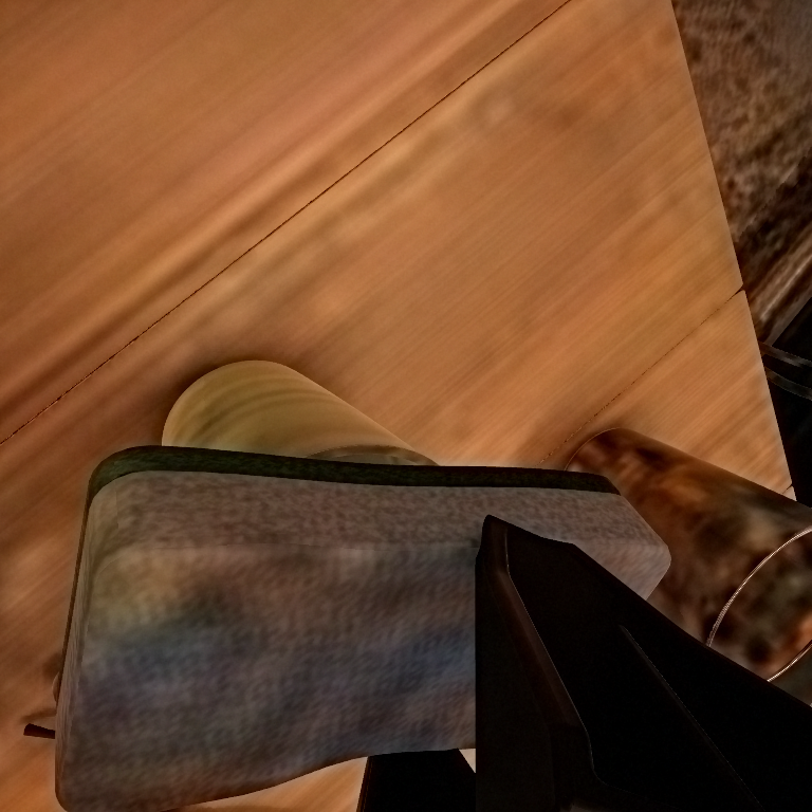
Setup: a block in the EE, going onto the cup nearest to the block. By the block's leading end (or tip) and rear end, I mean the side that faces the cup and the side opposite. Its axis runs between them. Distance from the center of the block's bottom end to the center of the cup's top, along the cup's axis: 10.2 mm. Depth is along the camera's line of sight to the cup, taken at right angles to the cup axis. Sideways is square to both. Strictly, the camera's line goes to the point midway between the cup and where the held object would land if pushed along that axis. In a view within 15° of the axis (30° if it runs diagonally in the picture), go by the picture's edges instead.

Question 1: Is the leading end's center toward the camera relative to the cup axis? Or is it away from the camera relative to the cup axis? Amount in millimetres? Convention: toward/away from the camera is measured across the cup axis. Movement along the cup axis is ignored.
toward, 8.9 mm

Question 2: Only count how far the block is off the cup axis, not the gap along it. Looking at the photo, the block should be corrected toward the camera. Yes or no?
No

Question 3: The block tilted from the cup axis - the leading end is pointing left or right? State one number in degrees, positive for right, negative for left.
8.2

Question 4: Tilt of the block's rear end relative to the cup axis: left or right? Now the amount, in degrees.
left, 8.2 degrees

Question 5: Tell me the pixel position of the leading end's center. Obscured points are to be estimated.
(357, 581)

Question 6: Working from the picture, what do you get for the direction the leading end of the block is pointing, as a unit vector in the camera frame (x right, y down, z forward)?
[-0.35, -0.56, 0.75]

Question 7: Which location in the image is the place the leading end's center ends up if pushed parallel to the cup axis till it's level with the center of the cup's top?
(340, 554)

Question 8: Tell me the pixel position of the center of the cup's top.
(335, 589)

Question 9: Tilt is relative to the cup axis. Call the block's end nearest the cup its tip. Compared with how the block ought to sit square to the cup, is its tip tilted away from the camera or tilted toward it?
Toward it

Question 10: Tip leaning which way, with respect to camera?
Toward the camera.
